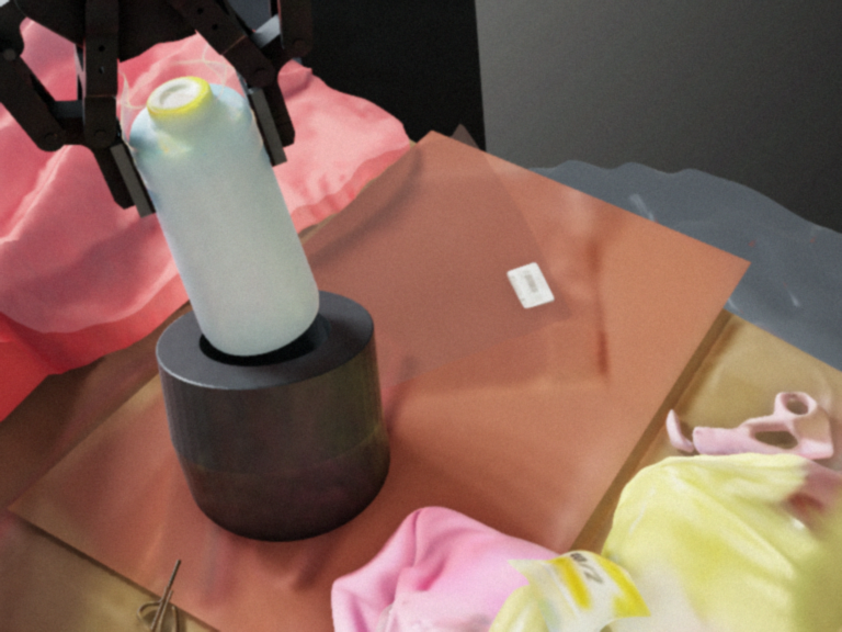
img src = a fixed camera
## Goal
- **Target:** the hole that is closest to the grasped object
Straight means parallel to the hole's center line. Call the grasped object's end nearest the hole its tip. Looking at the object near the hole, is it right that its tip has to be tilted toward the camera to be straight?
Yes
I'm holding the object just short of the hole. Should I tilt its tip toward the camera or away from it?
Toward the camera.
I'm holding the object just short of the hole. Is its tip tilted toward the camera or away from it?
Away from the camera.
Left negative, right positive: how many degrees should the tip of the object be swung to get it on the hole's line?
-10.2°
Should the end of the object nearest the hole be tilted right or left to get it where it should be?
left
